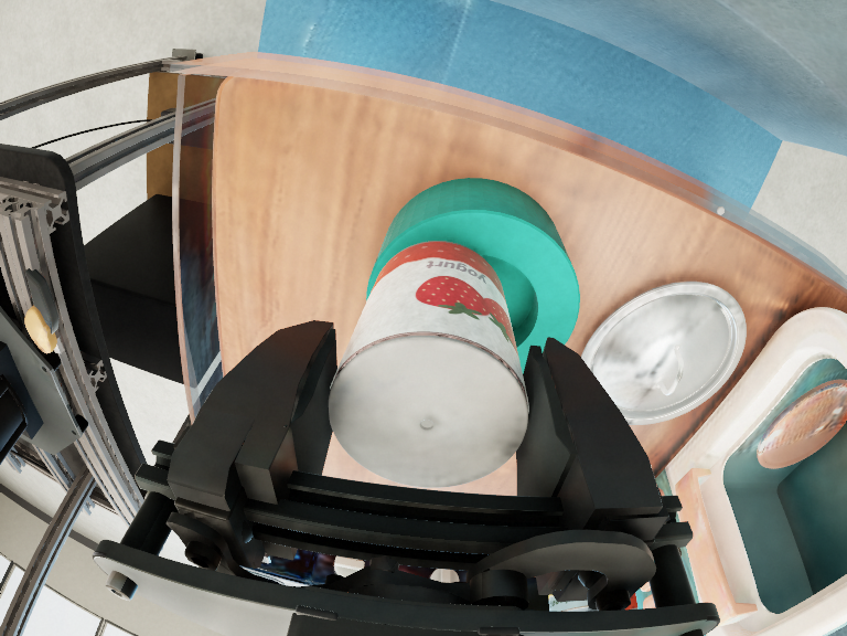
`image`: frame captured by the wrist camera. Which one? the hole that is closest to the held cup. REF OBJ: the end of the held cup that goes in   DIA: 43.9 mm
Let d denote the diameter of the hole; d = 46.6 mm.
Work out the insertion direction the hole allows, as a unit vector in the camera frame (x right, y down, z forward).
[0.09, -0.59, 0.81]
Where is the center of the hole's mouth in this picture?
(473, 312)
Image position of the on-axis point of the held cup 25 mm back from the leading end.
(434, 340)
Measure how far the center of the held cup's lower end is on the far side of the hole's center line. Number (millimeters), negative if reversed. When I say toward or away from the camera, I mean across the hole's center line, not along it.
-7.8
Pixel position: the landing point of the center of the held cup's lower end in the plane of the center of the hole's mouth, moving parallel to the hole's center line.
(439, 292)
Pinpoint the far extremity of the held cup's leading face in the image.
(437, 355)
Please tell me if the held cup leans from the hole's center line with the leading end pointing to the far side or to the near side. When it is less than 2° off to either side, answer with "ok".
Far side
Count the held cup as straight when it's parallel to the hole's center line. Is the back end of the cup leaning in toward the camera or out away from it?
toward
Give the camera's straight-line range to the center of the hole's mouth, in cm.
15.2 cm
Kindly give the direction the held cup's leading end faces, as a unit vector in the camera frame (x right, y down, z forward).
[0.07, -0.47, 0.88]
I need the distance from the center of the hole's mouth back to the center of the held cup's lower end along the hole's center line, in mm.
5.7
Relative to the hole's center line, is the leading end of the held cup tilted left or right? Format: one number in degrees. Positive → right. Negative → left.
-1
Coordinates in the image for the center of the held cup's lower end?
(438, 301)
